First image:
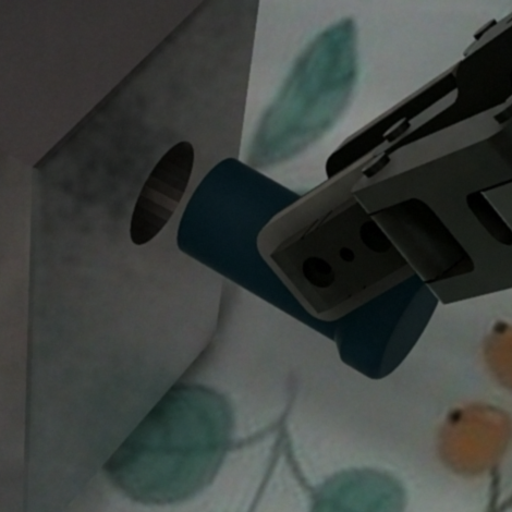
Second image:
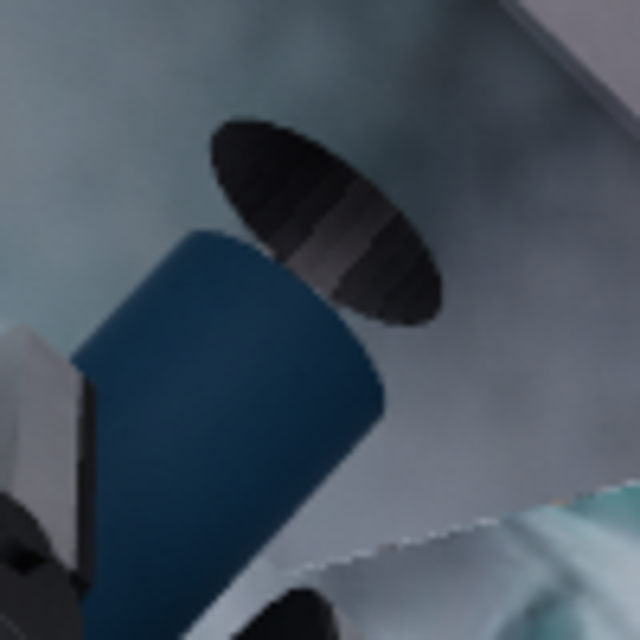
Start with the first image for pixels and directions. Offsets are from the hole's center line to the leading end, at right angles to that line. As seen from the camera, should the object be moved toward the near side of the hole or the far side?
near
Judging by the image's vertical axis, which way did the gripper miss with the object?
Up
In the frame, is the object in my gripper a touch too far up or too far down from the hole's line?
up
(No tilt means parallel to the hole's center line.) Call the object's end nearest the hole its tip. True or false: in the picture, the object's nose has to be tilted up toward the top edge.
False
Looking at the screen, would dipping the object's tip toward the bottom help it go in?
Yes
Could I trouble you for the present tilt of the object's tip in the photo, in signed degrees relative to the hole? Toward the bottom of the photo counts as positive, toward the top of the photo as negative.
-2°
